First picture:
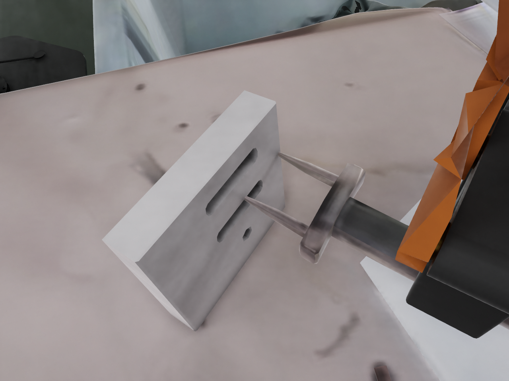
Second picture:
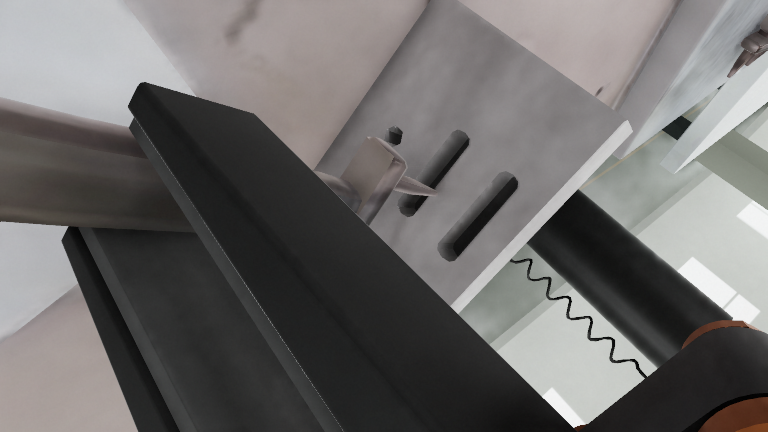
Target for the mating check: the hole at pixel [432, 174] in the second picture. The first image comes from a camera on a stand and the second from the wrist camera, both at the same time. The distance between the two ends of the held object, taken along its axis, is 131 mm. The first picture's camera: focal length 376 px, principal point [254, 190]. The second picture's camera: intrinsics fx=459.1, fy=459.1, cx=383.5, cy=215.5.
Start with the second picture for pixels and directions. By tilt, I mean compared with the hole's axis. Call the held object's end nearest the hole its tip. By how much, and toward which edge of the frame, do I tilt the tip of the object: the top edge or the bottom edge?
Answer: 2° toward the top edge
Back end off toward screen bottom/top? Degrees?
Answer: Toward screen top, 2°
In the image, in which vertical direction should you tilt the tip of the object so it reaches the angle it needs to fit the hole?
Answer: Up
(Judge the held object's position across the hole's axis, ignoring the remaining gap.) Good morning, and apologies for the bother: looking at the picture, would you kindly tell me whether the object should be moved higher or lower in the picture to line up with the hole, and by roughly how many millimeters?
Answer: Higher, by 15.5 mm
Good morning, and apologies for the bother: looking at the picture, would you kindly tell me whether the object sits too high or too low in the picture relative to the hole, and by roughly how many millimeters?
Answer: Too low, by 15.5 mm
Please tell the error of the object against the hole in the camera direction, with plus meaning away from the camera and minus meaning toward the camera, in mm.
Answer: +4.4 mm
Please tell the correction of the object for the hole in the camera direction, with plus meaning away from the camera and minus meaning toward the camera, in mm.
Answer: -4.4 mm
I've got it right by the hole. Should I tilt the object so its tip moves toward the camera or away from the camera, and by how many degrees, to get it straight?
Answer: Tip away from the camera, 4°
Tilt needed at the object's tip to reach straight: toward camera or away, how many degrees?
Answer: Away, 4°
